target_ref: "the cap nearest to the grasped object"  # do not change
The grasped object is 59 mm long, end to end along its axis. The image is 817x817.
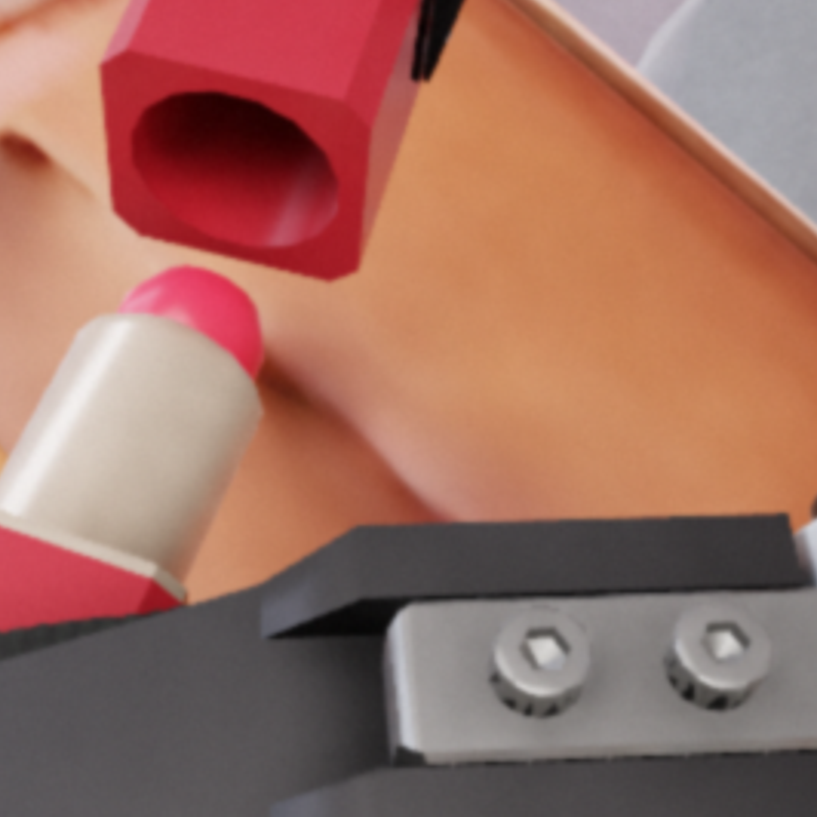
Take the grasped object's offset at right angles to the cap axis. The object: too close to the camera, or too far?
Too far
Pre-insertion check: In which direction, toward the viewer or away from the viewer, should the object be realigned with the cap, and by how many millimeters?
Toward the viewer, 9.1 mm
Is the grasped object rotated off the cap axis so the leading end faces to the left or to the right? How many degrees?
5 deg right
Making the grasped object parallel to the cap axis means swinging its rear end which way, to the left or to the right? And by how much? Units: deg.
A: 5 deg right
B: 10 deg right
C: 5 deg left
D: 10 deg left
A
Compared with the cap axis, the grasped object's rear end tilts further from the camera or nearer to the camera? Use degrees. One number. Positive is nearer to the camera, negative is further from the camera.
-2
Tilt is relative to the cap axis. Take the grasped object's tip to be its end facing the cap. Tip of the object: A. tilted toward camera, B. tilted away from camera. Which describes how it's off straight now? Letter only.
A
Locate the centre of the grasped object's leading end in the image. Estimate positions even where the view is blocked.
[214, 290]
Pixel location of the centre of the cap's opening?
[234, 172]
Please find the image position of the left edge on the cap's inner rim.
[131, 129]
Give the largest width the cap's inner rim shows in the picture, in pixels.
219
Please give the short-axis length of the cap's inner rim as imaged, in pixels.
140
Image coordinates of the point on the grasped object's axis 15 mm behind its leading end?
[140, 437]
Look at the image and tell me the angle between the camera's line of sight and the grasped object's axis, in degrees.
56
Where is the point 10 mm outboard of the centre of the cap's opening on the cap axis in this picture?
[195, 270]
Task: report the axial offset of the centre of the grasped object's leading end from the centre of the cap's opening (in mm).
4.3
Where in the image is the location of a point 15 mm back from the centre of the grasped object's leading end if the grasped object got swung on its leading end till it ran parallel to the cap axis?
[156, 440]
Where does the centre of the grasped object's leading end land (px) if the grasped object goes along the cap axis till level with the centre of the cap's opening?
[230, 250]
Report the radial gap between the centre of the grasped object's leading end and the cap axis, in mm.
9.3
